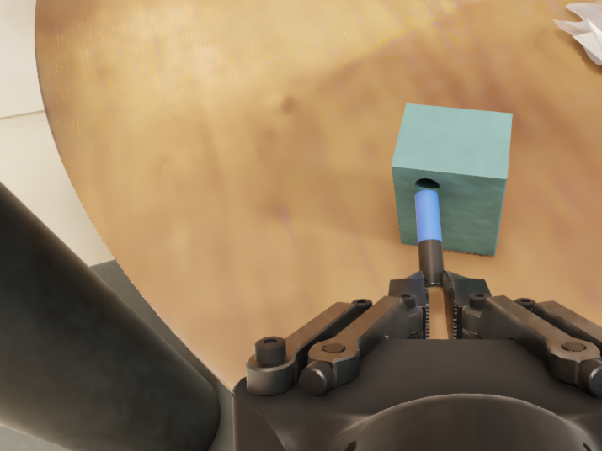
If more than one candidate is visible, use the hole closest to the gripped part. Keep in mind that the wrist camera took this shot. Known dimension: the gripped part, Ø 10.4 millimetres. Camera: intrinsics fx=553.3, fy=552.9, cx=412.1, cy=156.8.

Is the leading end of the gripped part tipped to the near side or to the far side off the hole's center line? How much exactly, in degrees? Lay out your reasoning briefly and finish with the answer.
If it were straight, the gripped part would be seen about 57° from end-on
It's seen about 64° from end-on
Its tail end leans 64 - 57 = 7° to the far side, so its leading end points to the near side
=> 7 deg to the near side

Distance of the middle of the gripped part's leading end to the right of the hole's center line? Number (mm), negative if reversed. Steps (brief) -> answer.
Leading end at (426, 192), hole at (427, 185)
Gap along the axis ≈ 3.5 mm
Pushed straight in, it lands at (427, 186)
Its miss has a component of 0.0 px left
Scale that way ≈ 2.21 px/mm
Offset = 0.0 / 2.21 = 0.0 mm
=> 0.0

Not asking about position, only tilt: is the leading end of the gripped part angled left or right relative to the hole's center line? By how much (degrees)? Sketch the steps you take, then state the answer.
Leading end at (426, 192)
30 mm back along its center line: (430, 256)
If it were straight, that would be at (415, 251)
The difference has a component of 16.4 px right
At about 2.38 px/mm, that's 16.4 / 2.38 = 6.9 mm
Its tail end leans asin(6.9 / 30) = 13° that way, so its leading end points left
=> 13 deg left
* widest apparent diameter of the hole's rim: 25 px
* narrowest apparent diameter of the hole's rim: 14 px
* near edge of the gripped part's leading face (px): (427, 187)
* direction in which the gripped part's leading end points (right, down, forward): [-0.05, -0.87, 0.49]
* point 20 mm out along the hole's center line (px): (420, 223)
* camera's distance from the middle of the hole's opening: 25.1 cm
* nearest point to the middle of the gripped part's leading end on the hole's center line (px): (426, 192)
